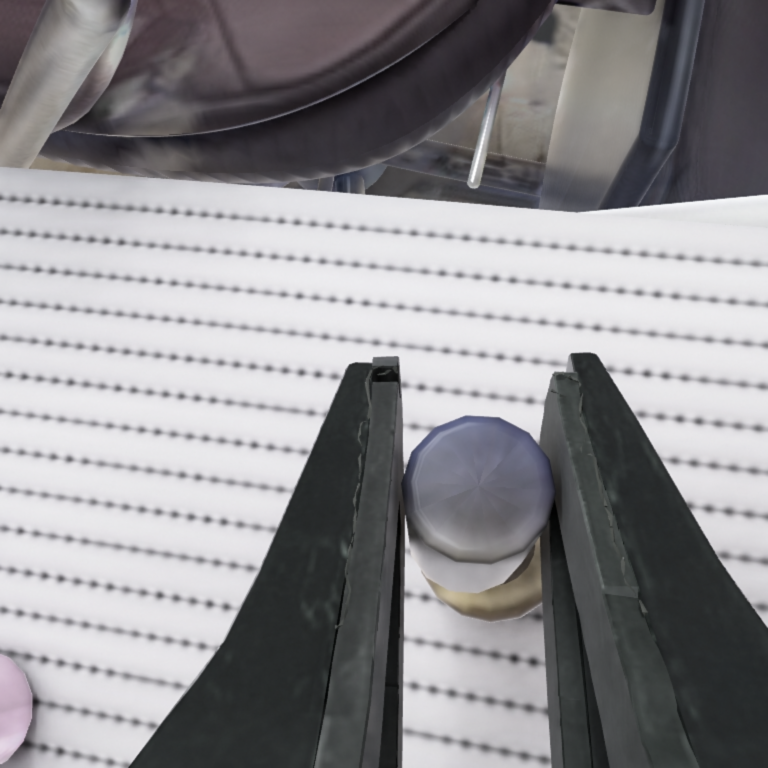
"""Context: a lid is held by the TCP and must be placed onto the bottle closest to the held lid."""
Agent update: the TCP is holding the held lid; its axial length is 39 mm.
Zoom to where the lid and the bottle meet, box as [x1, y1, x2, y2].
[350, 430, 560, 640]
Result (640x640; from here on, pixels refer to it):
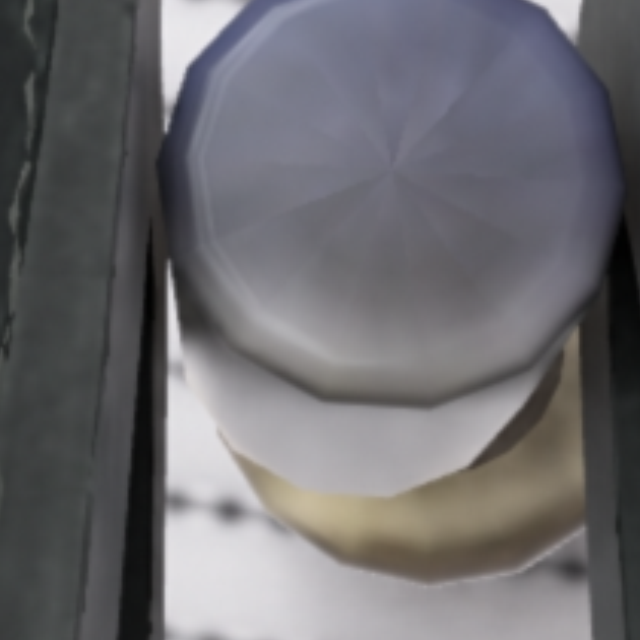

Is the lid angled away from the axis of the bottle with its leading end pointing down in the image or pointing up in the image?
down

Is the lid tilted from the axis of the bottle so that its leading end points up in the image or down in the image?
down

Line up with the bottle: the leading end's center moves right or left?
right

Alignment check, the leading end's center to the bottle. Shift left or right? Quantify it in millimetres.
right, 3.0 mm

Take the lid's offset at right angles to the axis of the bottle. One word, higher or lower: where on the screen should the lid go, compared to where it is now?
lower

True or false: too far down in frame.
False
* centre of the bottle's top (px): x=429, y=335
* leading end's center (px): x=358, y=316
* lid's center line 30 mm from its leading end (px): x=381, y=213
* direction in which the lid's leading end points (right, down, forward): [0.07, 0.28, 0.96]

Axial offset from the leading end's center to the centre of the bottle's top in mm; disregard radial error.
Unclear from nearly end-on: roughly 0 to 12 mm. A look from the side would help.
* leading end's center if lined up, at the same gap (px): x=427, y=334
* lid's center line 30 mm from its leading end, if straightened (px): x=305, y=286
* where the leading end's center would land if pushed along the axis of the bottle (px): x=360, y=317
